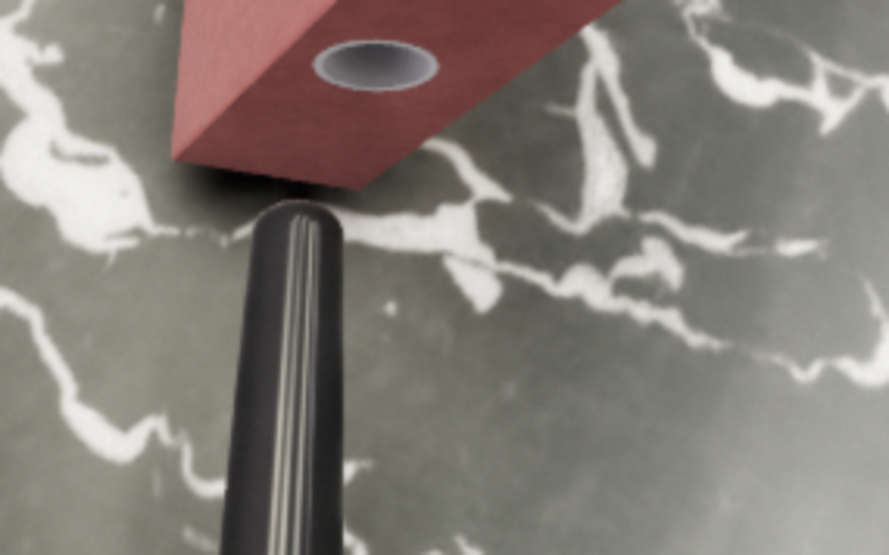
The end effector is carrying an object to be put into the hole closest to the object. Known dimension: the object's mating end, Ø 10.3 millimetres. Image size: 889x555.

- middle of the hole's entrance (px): (375, 66)
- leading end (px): (299, 205)
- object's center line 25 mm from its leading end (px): (286, 465)
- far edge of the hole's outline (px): (374, 87)
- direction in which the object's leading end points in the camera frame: [-0.03, -0.81, 0.59]
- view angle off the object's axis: 64 degrees
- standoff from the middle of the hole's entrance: 14.1 mm
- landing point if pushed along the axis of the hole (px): (305, 72)
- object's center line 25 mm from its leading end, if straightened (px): (287, 474)

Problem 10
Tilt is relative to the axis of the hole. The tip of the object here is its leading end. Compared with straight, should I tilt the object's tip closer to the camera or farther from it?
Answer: Closer to the camera.

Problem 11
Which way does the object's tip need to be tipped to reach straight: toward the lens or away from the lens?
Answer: Toward the lens, by 7°.

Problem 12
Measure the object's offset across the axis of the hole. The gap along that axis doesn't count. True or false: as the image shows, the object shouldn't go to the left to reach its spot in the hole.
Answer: True

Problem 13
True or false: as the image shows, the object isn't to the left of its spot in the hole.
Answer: False

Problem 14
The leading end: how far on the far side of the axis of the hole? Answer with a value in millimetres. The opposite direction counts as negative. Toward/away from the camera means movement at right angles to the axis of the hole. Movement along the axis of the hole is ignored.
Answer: 2.1
